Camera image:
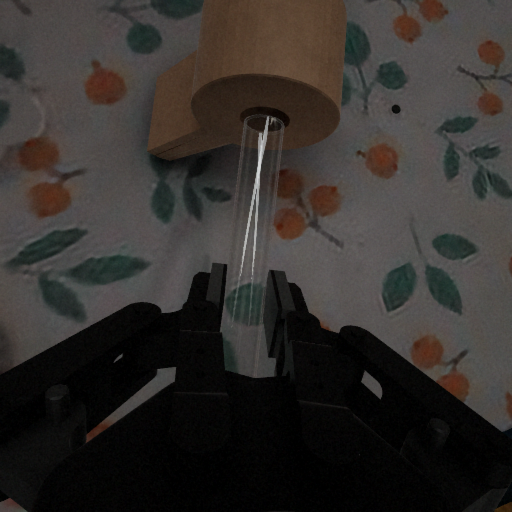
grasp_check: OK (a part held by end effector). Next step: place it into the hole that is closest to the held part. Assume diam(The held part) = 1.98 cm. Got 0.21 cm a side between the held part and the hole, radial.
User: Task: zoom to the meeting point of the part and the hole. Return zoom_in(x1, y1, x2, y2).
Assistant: zoom_in(180, 50, 400, 270)
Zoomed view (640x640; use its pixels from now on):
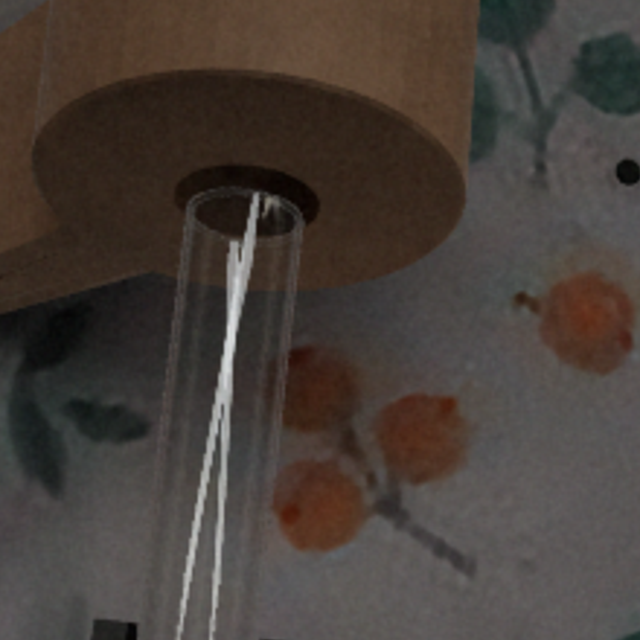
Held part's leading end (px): (245, 215)
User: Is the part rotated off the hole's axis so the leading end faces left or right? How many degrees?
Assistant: 1.1° right
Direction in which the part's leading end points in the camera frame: [0.11, -0.99, 0.11]
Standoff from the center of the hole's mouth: 1.2 mm
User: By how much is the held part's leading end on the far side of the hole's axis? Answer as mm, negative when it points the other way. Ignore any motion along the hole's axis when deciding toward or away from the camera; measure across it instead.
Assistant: 1.7
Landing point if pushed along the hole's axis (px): (245, 207)
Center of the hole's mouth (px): (246, 203)
